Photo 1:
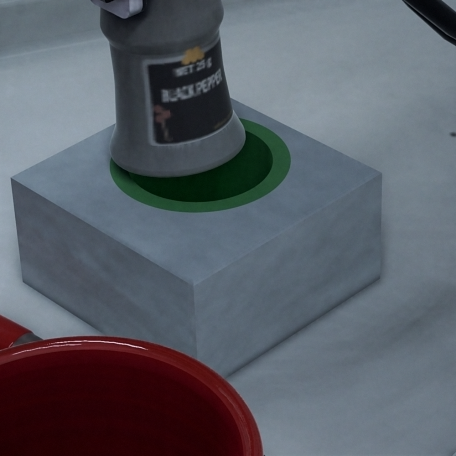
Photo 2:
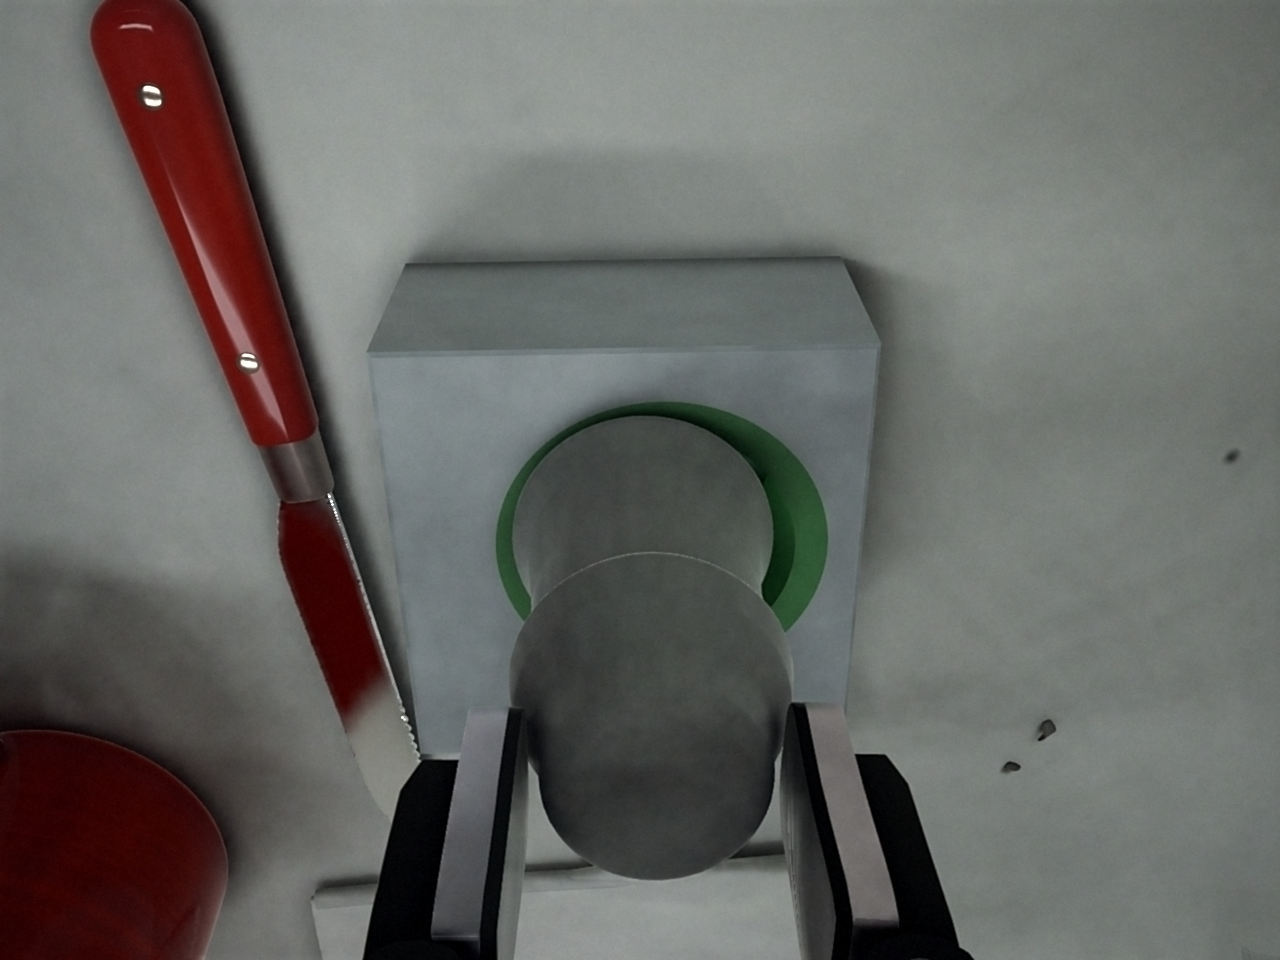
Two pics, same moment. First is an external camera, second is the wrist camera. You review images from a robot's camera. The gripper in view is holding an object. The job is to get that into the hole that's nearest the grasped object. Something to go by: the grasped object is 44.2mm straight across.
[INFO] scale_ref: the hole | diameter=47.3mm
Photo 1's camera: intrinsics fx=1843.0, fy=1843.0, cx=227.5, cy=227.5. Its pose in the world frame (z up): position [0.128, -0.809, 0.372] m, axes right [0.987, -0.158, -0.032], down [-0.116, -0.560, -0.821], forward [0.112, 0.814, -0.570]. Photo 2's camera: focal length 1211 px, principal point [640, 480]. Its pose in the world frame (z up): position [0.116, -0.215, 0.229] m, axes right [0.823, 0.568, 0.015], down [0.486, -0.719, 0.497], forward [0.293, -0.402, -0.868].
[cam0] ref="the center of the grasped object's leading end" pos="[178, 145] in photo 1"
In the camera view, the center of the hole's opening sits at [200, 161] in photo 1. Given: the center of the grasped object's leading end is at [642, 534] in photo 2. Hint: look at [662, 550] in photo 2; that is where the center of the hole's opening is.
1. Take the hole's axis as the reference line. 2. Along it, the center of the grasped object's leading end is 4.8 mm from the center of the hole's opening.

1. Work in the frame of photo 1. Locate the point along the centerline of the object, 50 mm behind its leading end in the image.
[160, 3]

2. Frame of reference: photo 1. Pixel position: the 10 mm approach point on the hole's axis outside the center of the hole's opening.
[198, 135]

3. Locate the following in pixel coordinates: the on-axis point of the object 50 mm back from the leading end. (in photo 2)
[652, 700]

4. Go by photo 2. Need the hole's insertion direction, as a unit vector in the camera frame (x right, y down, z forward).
[-0.02, -0.50, 0.87]

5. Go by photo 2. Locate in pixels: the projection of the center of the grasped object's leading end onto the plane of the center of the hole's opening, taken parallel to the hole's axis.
[642, 519]

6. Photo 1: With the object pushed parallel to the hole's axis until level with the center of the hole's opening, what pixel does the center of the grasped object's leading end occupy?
[178, 158]

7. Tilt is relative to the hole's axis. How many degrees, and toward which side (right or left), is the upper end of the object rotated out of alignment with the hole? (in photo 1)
4° to the left

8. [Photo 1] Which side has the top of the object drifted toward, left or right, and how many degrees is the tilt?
Left, 4°

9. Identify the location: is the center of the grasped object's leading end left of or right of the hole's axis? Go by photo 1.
Left

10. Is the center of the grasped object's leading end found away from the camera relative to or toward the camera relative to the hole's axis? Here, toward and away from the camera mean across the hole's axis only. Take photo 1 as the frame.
Away

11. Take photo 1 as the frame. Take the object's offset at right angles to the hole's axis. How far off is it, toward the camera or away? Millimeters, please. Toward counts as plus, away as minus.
-2.6 mm

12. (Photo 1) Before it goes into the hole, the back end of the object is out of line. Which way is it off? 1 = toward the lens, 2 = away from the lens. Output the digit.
2

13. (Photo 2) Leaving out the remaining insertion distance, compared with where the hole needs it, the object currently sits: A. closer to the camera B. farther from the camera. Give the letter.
A

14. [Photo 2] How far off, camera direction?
6.7 mm too close to the camera.
